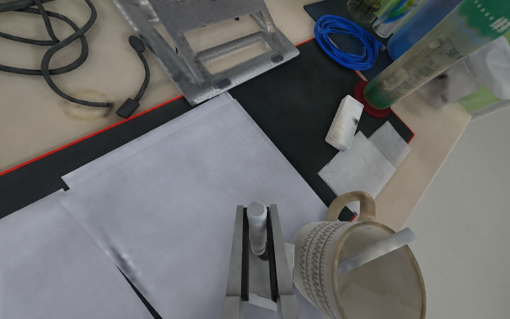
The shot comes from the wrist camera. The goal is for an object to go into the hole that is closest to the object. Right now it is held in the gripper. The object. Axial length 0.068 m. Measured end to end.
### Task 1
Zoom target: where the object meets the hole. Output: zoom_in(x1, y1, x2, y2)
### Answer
zoom_in(210, 200, 310, 300)
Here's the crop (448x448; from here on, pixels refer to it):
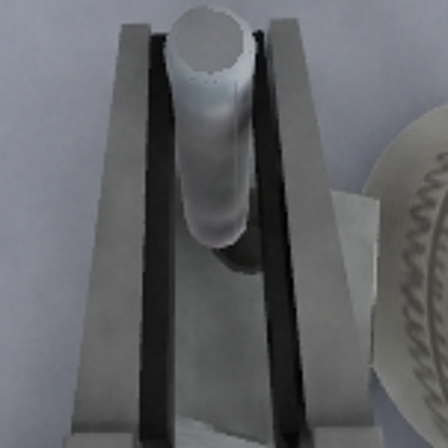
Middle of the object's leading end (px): (216, 216)
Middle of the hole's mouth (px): (248, 228)
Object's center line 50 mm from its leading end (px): (212, 100)
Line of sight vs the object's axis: 17.3 deg
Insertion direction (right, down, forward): [0.02, 0.76, 0.65]
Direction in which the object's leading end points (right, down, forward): [0.03, 0.70, 0.71]
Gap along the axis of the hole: 10.8 mm
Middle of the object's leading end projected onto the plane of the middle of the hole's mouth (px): (216, 239)
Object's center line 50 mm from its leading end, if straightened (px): (214, 73)
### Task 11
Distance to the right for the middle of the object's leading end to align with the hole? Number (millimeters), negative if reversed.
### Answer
6.3
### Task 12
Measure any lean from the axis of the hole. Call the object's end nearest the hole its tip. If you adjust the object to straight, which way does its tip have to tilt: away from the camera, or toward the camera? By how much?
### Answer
Toward the camera, 4.9 degrees
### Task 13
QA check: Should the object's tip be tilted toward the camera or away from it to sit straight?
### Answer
The tip should be tilted 4.9° toward the camera.
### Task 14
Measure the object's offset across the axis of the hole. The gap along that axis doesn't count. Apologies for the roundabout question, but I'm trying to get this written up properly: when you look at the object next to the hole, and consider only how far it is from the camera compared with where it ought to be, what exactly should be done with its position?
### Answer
Move it farther from the camera
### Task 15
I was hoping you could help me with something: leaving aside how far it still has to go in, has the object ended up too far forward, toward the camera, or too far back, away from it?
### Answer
forward
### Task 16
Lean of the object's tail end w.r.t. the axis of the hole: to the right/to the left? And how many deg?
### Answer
Left, 0.3 deg
